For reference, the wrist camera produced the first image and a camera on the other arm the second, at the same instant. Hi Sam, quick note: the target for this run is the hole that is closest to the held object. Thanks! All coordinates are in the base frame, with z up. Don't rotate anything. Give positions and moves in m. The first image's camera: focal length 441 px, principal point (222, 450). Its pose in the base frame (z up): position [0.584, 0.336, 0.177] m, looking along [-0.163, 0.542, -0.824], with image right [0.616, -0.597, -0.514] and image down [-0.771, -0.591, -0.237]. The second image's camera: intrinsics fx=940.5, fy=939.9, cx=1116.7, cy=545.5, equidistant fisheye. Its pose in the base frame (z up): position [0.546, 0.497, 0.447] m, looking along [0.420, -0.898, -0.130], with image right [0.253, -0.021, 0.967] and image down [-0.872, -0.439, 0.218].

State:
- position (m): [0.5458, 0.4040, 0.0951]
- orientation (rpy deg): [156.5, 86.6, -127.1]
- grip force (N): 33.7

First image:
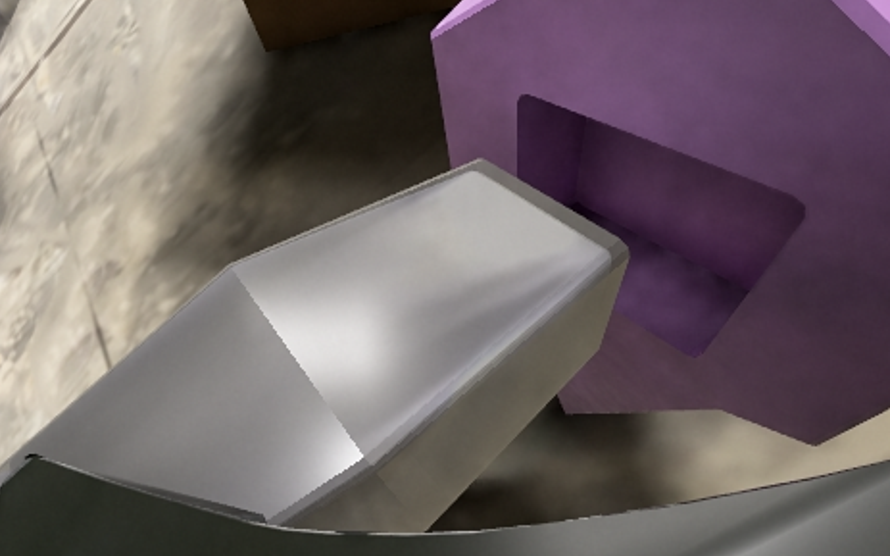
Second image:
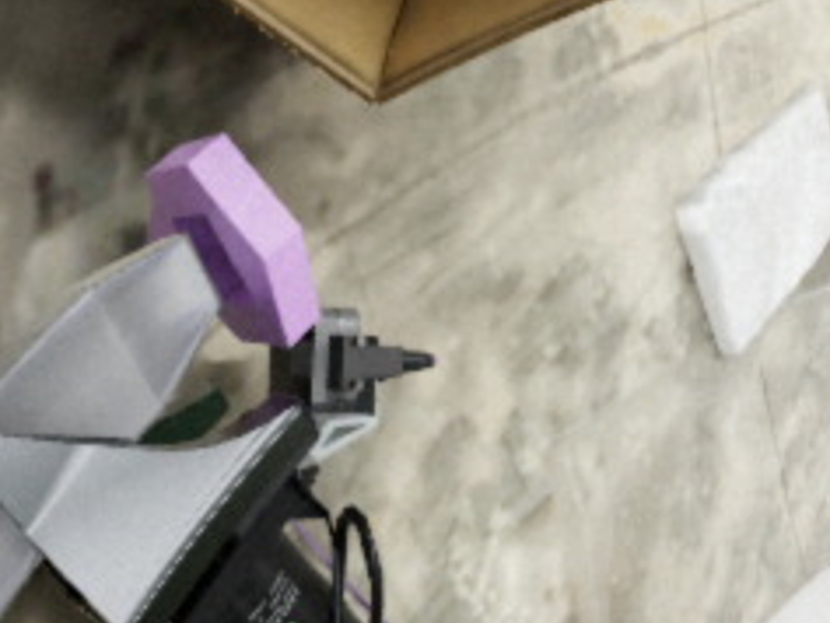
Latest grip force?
33.7 N

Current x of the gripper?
0.5458 m

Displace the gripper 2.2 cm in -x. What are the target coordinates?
[0.5238, 0.4040, 0.0951]
